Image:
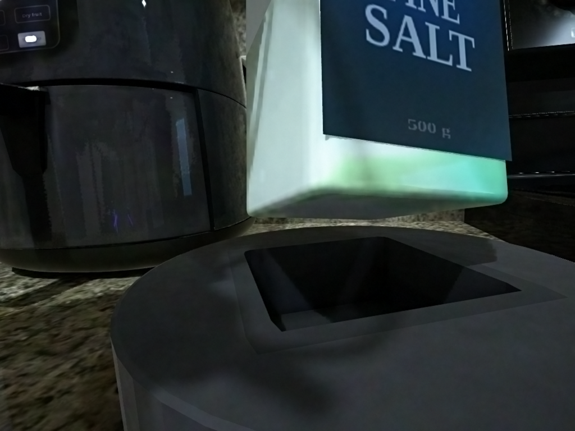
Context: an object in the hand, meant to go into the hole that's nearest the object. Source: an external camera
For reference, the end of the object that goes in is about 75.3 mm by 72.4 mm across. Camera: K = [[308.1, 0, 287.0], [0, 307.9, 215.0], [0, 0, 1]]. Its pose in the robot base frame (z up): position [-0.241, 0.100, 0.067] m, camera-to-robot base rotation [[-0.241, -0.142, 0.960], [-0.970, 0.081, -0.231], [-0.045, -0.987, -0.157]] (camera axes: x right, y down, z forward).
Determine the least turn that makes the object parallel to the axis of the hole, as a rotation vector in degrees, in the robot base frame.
[-5, -14, 0]
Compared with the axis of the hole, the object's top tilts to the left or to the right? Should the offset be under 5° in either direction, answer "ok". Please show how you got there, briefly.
Lower end at x=356, y=211
50 mm back along its center line: x=352, y=90
If it were straight, that would be at x=354, y=77
The difference has a component of 2.2 px to the left
At about 2.64 px/mm, that's 2.2 / 2.64 = 0.8 mm
Its top leans asin(0.8 / 50) = 1° that way, so its lower end points to the right
Answer: ok
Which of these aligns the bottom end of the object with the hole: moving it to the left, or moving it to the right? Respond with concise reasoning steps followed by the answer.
Lower end at x=356, y=211, hole at x=350, y=265
Gap along the axis ≈ 21.4 mm
Pushed straight in, it lands at x=356, y=263
Its miss has a component of 6.7 px to the right
Scale that way ≈ 2.54 px/mm
Offset = 6.7 / 2.54 = 2.6 mm
Answer: Left
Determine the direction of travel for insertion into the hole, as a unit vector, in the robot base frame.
[0.00, 0.00, -1.00]
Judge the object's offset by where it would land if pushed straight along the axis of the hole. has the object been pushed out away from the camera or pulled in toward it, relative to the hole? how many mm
pushed out away from the camera, 2.6 mm
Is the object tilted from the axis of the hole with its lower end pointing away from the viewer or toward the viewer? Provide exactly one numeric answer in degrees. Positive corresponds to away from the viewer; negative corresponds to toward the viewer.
-15
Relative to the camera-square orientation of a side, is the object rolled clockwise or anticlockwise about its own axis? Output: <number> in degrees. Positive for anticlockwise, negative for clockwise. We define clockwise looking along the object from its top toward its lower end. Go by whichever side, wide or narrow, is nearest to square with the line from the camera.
34
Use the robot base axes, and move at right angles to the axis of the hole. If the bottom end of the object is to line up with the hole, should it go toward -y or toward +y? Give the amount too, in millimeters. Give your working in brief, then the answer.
Move to the right ≈ -2.6 mm, along [-0.43, -0.90, 0.00]
Move away from the viewer ≈ -2.6 mm, along [0.90, -0.43, 0.00]
y: -2.6 × -0.9 + -2.6 × -0.43 = 3.5 mm
Answer: +y, 3.5 mm
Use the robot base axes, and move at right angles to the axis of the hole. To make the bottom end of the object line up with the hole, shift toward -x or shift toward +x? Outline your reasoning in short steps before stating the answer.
Move to the right ≈ -2.6 mm, along [-0.43, -0.90, 0.00]
Move away from the viewer ≈ -2.6 mm, along [0.90, -0.43, 0.00]
x: -2.6 × -0.43 + -2.6 × 0.9 = -1.2 mm
Answer: -x
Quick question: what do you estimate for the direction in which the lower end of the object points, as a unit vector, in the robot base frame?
[-0.23, 0.09, -0.97]
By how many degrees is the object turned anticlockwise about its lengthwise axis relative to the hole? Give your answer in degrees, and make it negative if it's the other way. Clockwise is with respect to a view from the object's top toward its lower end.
8
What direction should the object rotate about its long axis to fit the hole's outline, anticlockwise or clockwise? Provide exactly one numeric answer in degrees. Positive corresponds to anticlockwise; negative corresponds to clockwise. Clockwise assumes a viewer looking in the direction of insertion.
-8
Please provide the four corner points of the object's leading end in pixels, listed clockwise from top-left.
x=244, y=217, x=319, y=191, x=514, y=203, x=372, y=220
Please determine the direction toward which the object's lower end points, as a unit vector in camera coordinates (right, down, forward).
[0.01, 1.00, -0.09]
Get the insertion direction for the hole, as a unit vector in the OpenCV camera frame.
[0.05, 0.99, 0.16]
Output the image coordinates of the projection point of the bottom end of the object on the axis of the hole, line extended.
x=349, y=212
